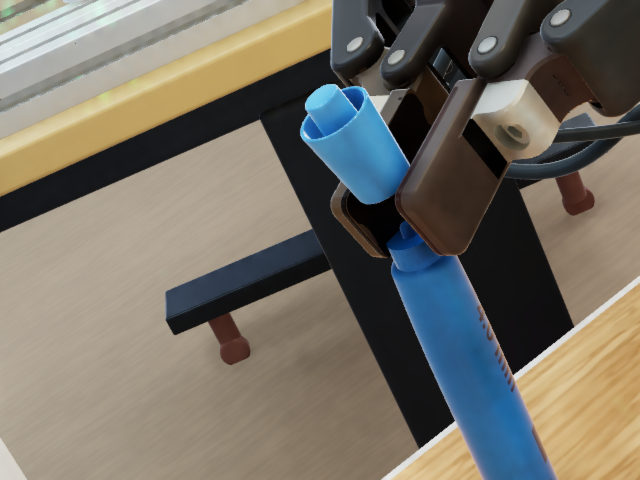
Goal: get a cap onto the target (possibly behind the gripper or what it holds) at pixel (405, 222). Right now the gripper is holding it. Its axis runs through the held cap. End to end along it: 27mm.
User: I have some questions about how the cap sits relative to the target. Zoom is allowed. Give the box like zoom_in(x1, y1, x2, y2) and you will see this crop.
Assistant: zoom_in(230, 20, 480, 270)
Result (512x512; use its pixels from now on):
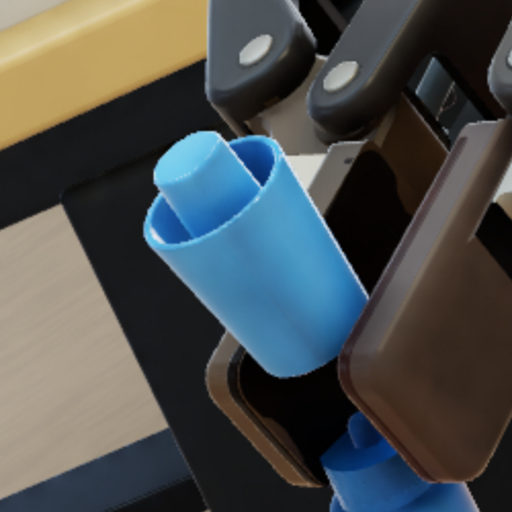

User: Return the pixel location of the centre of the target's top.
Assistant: (358, 415)

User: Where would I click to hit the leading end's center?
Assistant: (316, 332)

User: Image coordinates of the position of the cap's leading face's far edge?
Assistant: (302, 304)

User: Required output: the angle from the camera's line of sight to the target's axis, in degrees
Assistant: 63°

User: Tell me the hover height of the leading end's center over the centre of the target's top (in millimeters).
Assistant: 13.0 mm

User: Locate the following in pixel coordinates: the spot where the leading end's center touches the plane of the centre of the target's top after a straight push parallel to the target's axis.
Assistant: (358, 426)

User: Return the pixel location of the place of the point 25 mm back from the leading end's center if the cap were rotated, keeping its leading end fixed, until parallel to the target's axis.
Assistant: (231, 143)

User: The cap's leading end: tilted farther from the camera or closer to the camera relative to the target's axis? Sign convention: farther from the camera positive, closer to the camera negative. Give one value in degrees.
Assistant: 5

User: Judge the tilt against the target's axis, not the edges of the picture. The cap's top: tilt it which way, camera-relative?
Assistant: Away from the camera.

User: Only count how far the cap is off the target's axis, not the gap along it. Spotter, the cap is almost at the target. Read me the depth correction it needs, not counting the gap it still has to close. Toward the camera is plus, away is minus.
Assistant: -2.5 mm

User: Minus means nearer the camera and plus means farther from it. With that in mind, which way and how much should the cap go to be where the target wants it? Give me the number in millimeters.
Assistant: +2.5 mm
